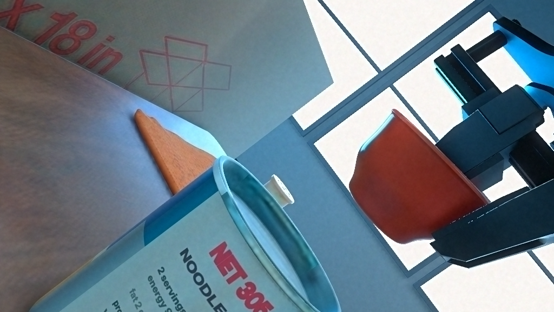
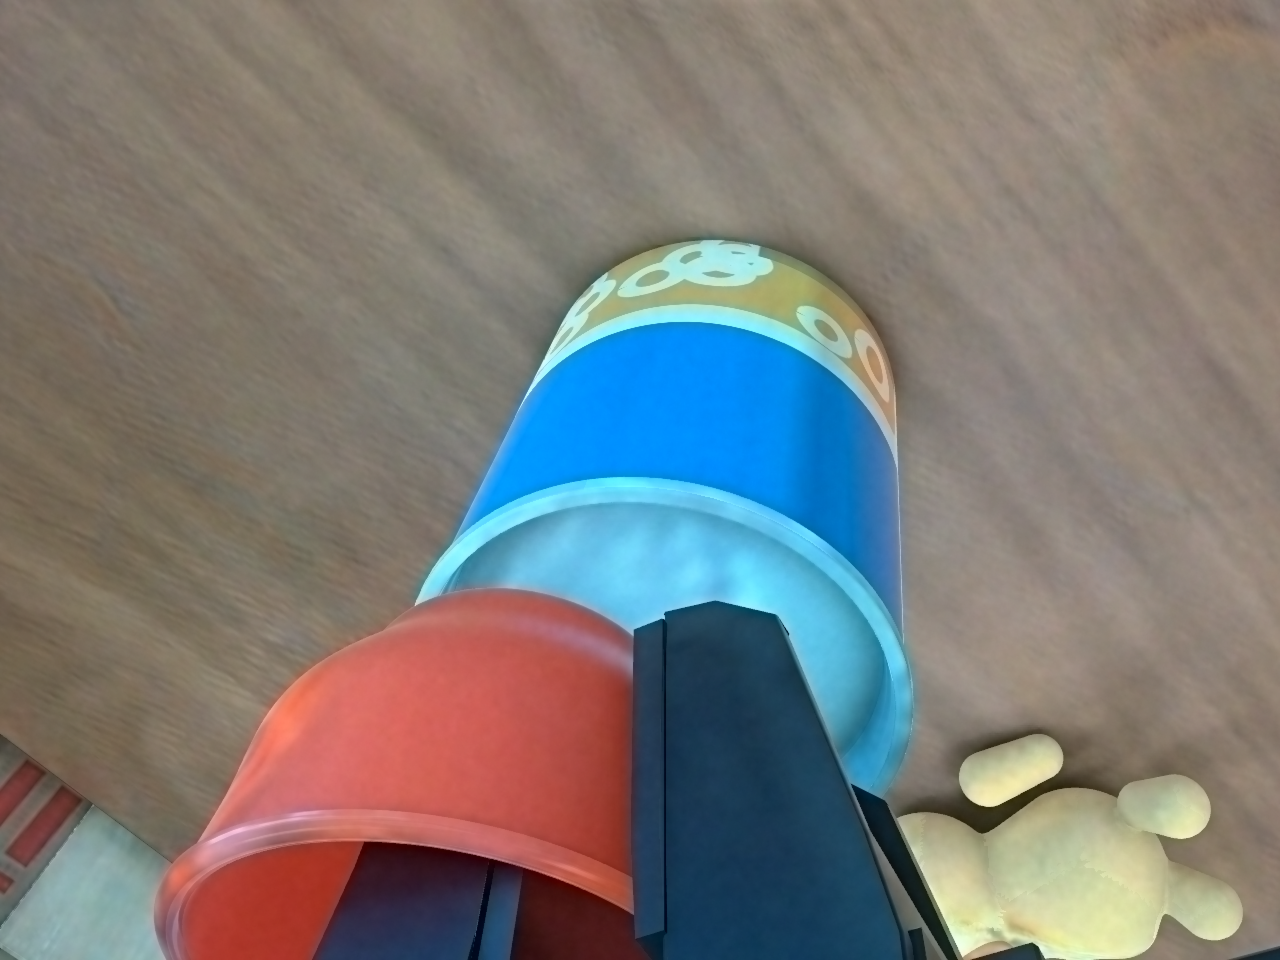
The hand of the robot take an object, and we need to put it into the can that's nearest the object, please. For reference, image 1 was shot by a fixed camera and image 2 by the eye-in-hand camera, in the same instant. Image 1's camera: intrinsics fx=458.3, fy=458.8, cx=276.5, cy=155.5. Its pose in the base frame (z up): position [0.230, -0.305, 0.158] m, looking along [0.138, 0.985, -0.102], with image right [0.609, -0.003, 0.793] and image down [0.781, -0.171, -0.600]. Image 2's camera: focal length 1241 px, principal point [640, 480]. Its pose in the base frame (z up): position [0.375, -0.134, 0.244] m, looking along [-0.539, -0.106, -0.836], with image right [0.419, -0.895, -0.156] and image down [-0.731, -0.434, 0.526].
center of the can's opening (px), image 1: [282, 234]
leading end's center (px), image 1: [373, 215]
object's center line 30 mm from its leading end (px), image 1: [437, 159]
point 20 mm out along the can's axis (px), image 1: [332, 197]
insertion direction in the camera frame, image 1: [-0.79, 0.60, 0.10]
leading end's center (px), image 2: [527, 678]
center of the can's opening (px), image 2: [651, 704]
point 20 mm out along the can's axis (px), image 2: [625, 825]
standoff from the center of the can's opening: 26.5 mm
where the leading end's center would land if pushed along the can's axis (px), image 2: [580, 526]
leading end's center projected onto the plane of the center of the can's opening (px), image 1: [314, 258]
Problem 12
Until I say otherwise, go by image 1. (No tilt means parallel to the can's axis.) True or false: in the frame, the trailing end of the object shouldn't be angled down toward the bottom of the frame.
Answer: False
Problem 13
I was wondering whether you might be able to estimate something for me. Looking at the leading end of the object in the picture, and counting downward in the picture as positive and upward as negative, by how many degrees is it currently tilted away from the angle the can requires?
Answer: +6°
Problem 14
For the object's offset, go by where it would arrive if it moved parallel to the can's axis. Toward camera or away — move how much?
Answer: 24.1 mm toward the camera.
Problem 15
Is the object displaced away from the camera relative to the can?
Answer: Yes
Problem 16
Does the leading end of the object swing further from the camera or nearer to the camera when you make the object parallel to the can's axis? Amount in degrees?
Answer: nearer, 8°
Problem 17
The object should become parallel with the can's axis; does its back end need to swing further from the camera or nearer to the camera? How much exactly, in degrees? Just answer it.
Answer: further, 8°
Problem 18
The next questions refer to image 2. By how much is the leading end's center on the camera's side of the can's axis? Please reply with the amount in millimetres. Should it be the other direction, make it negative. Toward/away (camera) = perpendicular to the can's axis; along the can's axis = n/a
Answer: 23.6
